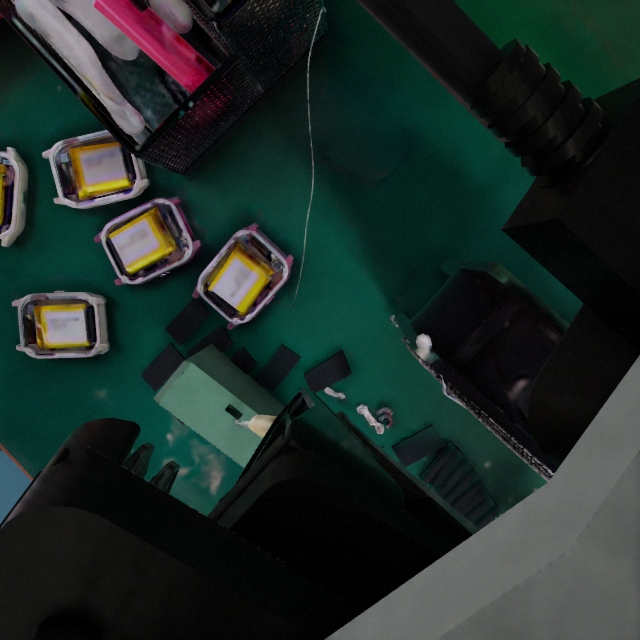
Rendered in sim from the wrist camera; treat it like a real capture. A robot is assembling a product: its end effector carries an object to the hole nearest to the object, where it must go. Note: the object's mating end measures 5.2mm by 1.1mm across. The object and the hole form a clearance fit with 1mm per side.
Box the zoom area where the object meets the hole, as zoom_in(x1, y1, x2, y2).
zoom_in(200, 370, 300, 470)
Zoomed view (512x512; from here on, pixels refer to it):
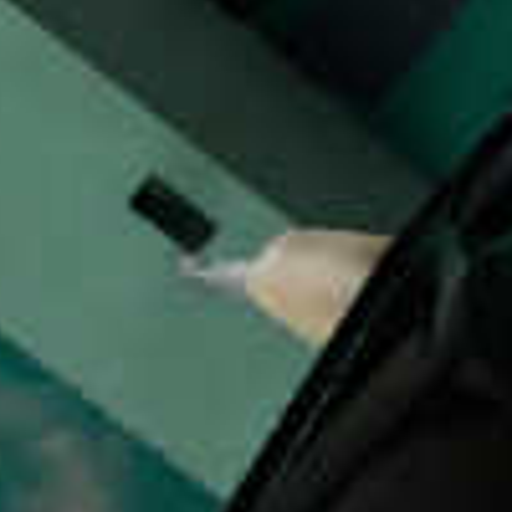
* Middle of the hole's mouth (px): [173, 215]
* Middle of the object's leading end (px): [192, 271]
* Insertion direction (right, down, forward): [-0.32, 0.07, 0.94]
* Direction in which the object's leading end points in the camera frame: [-0.36, 0.13, 0.92]
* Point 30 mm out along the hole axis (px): [250, 252]
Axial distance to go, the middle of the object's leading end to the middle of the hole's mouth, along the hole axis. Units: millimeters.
Can't tell exactly when looking along the axis: about 0 to 6 mm. A look from the side would help.
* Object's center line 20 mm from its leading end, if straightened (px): [243, 300]
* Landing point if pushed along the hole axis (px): [188, 269]
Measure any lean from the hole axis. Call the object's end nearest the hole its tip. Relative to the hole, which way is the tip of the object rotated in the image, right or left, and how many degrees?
Left, 2.1 degrees
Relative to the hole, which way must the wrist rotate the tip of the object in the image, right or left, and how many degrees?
Right, 2.1 degrees
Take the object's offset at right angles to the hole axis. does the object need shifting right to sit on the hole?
no
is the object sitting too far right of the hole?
yes
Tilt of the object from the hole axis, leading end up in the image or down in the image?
Down
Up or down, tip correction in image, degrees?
Up 3.4°
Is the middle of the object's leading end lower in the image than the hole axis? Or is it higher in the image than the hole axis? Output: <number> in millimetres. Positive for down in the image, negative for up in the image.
4.3
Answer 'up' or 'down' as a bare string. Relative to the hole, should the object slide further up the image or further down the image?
up
